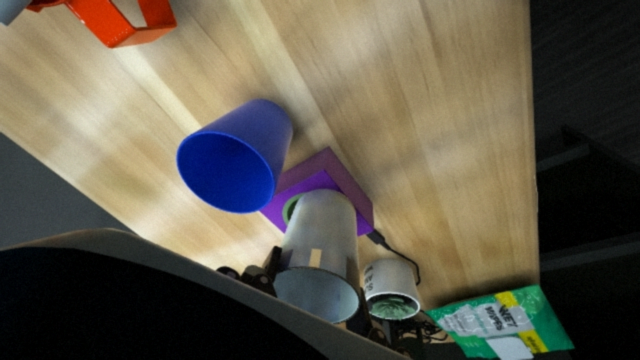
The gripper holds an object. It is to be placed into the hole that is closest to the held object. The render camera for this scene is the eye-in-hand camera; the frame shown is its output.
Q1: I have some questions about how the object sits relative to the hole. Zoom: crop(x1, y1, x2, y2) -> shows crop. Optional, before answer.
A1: crop(220, 140, 440, 360)
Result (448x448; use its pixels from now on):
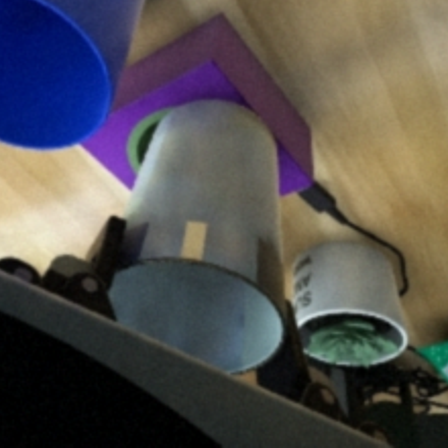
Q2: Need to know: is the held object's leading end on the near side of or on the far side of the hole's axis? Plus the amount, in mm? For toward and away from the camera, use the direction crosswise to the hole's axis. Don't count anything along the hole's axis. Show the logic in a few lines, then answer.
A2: Leading end at (214, 147), hole at (195, 160)
Gap along the axis ≈ 3.3 mm
Pushed straight in, it lands at (215, 143)
Its miss has a component of 20.6 px to the near side
Scale that way ≈ 1.3 px/mm
Offset = 20.6 / 1.3 = 15.8 mm
Final answer: Near side, 15.8 mm
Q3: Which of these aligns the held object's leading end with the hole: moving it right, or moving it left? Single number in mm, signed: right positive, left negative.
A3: -8.7
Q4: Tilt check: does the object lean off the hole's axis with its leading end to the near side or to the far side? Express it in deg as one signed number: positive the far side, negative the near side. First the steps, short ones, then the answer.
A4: Leading end at (214, 147)
50 mm back along its center line: (203, 219)
If it were straight, that would be at (202, 226)
The difference has a component of 6.3 px to the near side
At about 1.4 px/mm, that's 6.3 / 1.4 = 4.5 mm
Its back end leans asin(4.5 / 50) = 5° that way, so its leading end points to the far side
Final answer: 5
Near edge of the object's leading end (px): (224, 98)
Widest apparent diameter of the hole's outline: 121 px
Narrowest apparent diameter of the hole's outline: 84 px
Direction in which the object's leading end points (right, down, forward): [0.12, -0.52, 0.85]
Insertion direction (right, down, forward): [0.13, -0.59, 0.79]
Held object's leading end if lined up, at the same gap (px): (195, 164)
